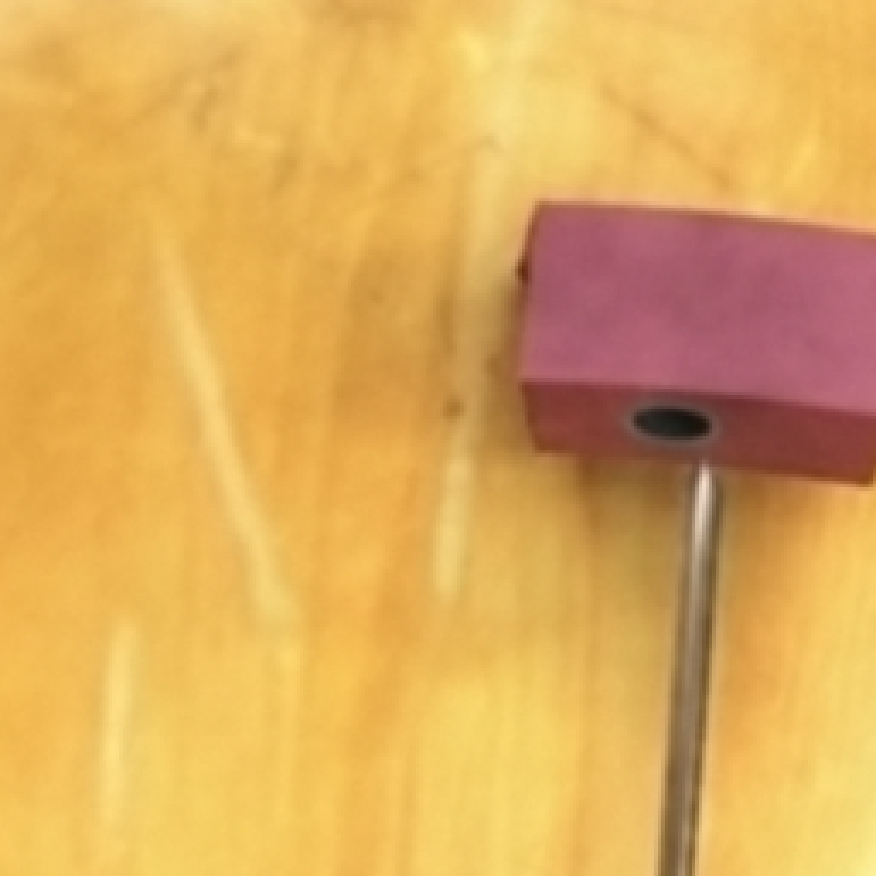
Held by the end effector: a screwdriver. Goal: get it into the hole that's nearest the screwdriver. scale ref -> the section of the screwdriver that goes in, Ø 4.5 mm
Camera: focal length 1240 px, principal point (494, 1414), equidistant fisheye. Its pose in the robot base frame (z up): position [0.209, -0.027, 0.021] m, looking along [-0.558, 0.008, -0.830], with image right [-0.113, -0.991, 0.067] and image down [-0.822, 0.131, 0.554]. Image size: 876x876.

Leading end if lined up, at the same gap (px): (669, 467)
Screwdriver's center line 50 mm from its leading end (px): (675, 858)
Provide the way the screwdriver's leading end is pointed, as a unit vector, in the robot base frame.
[0.98, -0.17, -0.10]
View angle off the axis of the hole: 64°
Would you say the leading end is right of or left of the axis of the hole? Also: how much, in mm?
Right, 4.0 mm
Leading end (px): (703, 460)
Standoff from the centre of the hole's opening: 6.2 mm
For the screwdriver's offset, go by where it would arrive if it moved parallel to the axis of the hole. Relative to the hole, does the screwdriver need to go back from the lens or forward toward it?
Back from the lens, 3.3 mm.
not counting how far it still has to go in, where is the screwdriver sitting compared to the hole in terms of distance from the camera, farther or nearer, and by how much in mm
nearer, 3.3 mm
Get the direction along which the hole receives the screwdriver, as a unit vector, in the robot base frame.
[0.95, -0.21, -0.22]
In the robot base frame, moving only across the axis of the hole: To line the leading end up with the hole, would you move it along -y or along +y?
+y
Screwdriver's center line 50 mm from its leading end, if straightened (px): (671, 855)
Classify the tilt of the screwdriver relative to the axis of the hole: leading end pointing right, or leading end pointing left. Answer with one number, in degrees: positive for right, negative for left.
-1
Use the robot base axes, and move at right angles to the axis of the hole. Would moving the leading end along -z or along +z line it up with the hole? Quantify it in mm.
-z, 4.0 mm
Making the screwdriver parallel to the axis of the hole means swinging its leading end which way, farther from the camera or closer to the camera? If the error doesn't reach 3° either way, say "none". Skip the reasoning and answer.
Farther
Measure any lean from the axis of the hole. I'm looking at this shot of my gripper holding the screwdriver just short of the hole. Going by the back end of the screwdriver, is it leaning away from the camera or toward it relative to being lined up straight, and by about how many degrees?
Away from the camera, 7°
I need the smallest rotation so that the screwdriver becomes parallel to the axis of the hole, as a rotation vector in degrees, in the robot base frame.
[1, 7, -2]
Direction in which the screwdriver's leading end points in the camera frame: [0.06, -0.88, -0.46]
